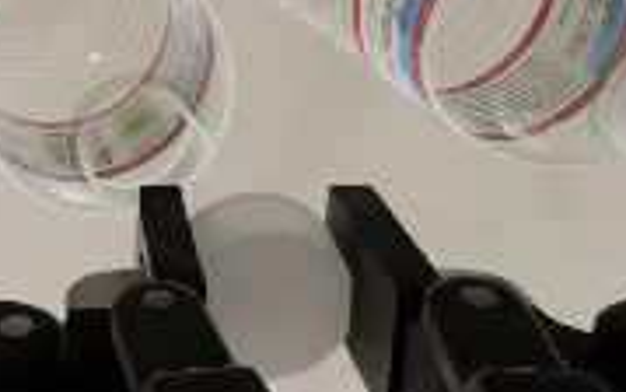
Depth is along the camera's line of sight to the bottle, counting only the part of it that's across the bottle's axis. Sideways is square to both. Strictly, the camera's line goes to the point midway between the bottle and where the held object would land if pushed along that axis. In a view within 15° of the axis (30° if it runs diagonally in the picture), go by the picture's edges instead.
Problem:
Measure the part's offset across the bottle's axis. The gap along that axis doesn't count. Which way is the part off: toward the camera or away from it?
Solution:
Away from the camera, 8.7 mm.
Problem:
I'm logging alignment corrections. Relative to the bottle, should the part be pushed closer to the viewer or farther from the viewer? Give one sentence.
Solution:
It should be pushed closer to the viewer.
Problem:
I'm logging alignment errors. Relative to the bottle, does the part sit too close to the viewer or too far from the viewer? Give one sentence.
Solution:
It sits too far from the viewer.
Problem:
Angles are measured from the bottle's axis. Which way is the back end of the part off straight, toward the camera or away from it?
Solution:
Toward the camera, by 10.5°.
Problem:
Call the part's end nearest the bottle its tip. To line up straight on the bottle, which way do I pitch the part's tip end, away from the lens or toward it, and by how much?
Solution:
Toward the lens, 10.5°
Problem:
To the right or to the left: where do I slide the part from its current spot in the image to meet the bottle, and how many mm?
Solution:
To the left, 4.6 mm
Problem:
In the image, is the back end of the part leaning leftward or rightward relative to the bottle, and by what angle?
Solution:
Leftward, 6.9°
